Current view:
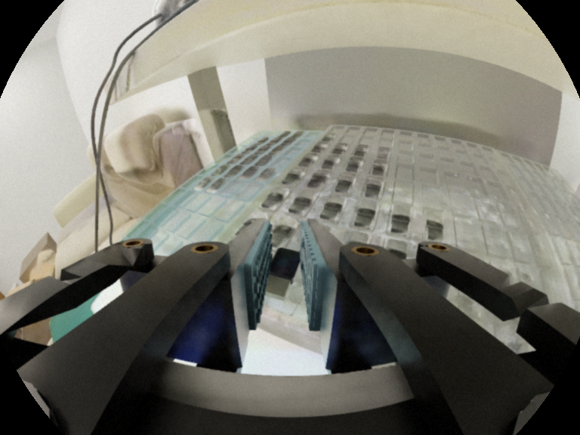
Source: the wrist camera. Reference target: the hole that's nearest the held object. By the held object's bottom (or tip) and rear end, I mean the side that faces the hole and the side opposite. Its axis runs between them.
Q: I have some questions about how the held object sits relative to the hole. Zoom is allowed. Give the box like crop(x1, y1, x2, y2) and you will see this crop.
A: crop(240, 250, 340, 350)
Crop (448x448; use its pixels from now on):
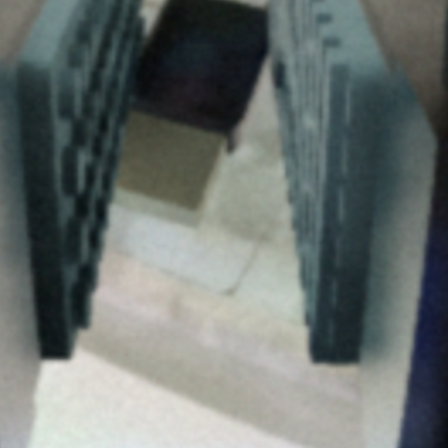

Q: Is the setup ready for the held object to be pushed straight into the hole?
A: No. Tilt the held object's rear end 9° to the left and 4° further from the camera, pivoting on its bottom. Twist it 9° clockwise, as seen from its rear end. Shift the held object 2.3 mm to the right. Then push it straight in.

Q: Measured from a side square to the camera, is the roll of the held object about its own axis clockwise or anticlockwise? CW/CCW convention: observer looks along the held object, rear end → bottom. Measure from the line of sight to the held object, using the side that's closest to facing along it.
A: Clockwise
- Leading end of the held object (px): (189, 118)
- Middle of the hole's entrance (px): (222, 159)
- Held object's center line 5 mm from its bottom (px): (188, 95)
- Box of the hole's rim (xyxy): [92, 43, 343, 297]
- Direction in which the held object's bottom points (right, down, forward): [-0.01, 0.75, 0.66]
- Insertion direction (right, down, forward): [0.17, 0.76, 0.63]
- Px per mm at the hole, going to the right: 7.7
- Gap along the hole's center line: 12.6 mm
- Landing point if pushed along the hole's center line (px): (208, 172)
